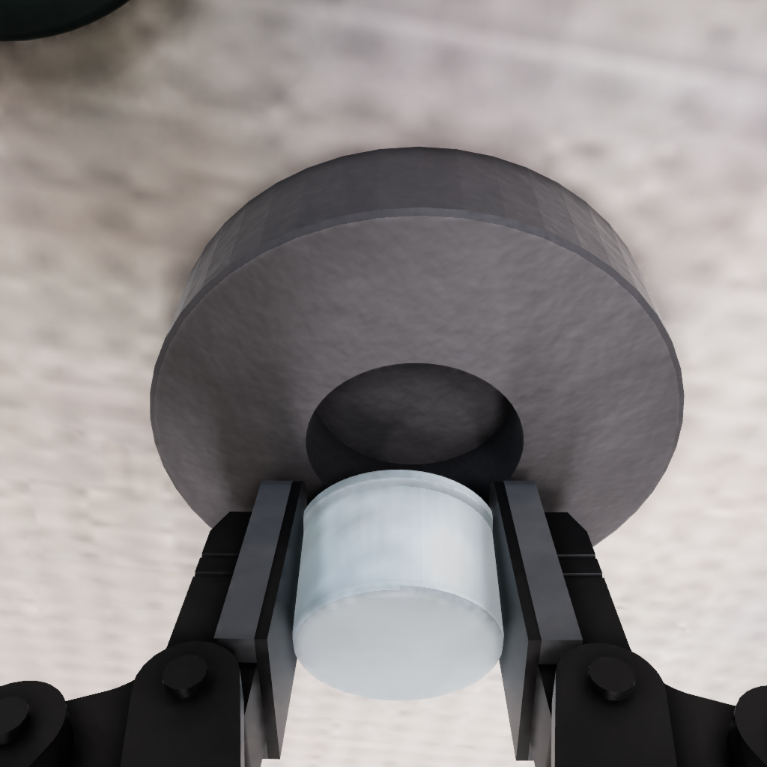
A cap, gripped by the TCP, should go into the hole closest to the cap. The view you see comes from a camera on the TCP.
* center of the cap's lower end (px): (397, 536)
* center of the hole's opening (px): (414, 447)
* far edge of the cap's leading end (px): (399, 594)
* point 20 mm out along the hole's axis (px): (416, 548)
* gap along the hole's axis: 5 mm
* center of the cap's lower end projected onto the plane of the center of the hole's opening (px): (398, 515)

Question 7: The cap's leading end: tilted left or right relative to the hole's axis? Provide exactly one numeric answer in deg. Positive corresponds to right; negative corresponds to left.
0

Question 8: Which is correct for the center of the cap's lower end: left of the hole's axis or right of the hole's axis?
left

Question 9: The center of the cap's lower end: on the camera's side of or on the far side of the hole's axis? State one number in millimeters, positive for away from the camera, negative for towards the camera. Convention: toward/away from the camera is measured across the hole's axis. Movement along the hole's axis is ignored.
17

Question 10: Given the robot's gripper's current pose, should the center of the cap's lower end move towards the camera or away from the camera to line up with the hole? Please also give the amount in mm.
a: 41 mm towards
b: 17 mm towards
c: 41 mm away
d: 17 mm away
b
